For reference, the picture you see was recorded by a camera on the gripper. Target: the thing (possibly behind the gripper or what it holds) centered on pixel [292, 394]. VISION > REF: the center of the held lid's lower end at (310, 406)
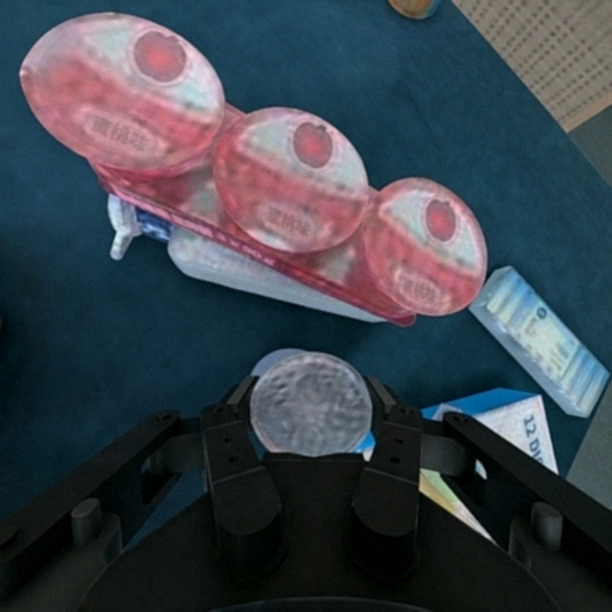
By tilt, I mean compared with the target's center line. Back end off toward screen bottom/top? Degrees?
Toward screen bottom, 20°
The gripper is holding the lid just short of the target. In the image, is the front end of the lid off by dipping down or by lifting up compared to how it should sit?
up
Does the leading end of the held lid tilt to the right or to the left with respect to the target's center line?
Right
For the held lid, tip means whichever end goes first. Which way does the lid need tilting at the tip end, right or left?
Left
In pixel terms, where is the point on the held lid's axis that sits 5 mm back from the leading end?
(310, 412)
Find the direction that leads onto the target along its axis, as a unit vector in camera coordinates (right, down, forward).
[-0.23, 0.14, 0.96]
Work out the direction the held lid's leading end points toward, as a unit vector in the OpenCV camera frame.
[0.00, -0.21, 0.98]
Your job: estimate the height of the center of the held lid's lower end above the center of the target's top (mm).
37.4 mm
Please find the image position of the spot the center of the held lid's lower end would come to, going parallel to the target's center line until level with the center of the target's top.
(296, 393)
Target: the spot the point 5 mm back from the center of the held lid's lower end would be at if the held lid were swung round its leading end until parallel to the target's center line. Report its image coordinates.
(313, 409)
